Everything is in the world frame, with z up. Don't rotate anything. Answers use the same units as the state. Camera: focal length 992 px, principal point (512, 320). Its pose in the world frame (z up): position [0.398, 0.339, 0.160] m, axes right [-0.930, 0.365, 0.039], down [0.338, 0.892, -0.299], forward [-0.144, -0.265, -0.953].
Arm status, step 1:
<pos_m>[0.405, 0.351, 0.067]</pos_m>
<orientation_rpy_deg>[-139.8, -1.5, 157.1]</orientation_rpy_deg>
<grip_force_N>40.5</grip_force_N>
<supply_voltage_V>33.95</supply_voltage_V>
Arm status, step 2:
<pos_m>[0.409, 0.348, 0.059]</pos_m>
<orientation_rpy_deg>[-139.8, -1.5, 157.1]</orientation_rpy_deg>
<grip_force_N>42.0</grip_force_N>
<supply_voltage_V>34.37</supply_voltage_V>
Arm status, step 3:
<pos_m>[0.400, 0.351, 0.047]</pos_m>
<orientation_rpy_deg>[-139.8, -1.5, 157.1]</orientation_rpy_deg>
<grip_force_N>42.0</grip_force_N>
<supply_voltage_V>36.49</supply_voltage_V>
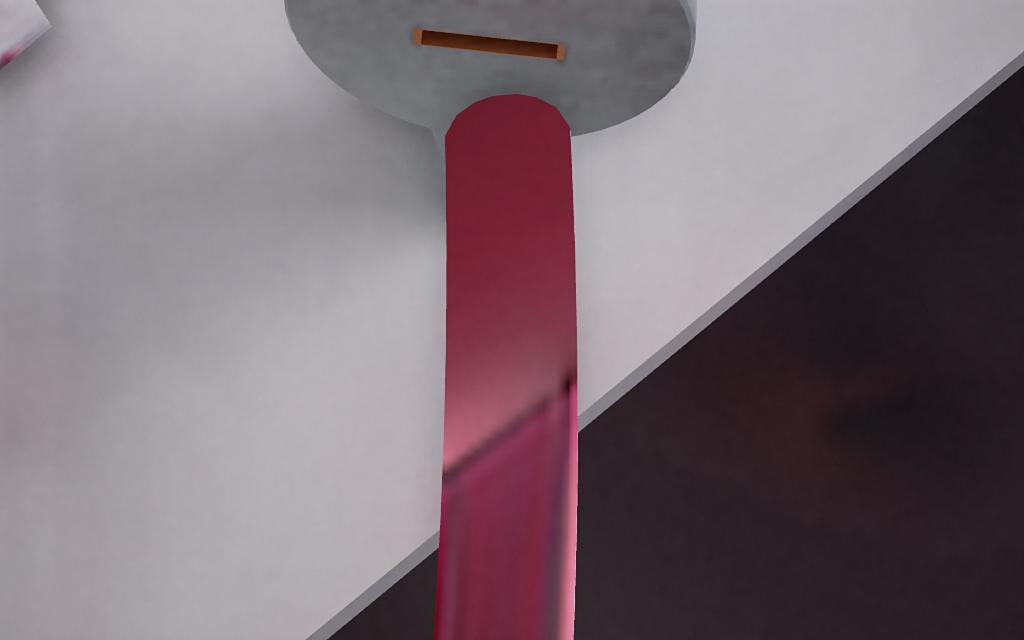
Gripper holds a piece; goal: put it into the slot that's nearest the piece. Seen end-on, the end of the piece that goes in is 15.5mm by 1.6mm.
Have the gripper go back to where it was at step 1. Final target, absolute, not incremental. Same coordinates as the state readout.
[0.405, 0.351, 0.067]
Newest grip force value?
42.0 N
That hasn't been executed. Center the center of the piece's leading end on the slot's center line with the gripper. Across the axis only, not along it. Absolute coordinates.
[0.403, 0.349, 0.047]
